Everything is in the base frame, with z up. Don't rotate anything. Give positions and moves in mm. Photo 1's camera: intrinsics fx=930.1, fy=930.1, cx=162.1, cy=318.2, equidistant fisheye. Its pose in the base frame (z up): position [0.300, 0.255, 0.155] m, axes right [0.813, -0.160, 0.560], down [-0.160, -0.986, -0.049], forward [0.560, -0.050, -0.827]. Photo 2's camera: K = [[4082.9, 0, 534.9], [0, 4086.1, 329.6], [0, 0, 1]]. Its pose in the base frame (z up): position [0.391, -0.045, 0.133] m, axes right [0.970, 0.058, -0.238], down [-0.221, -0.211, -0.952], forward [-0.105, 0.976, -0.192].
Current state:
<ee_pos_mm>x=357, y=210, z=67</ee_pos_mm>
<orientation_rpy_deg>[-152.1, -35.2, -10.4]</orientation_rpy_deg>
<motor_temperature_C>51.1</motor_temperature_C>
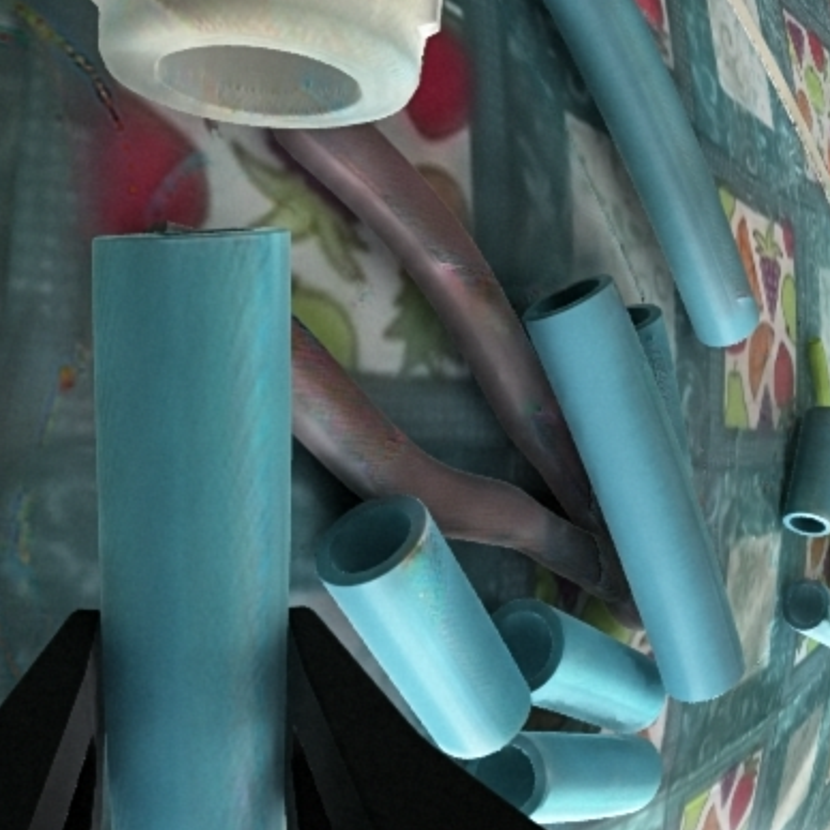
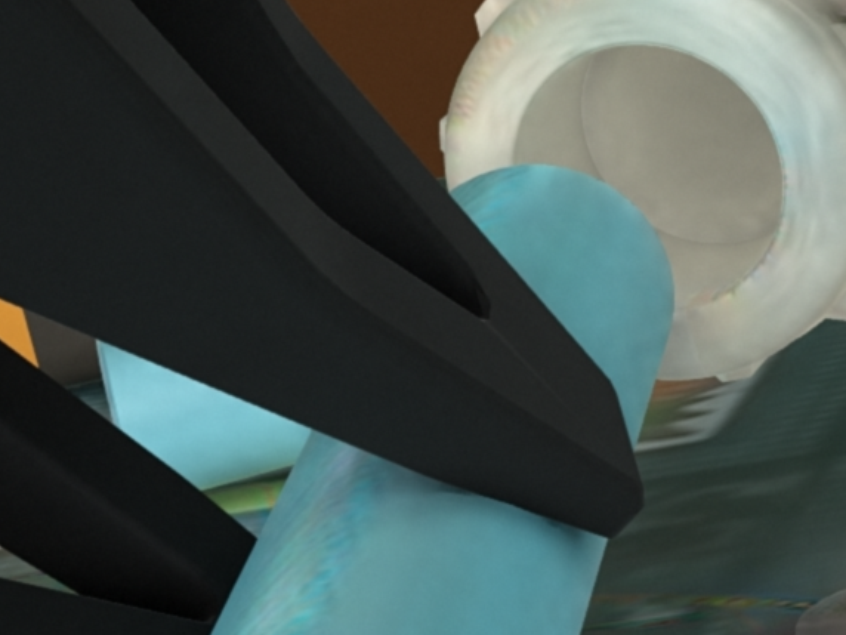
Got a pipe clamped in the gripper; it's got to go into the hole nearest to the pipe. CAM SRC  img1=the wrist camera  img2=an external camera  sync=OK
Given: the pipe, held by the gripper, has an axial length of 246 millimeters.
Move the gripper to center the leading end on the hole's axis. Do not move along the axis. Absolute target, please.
x=361, y=209, z=70
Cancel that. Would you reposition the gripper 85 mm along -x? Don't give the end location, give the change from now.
x=-85, y=0, z=0
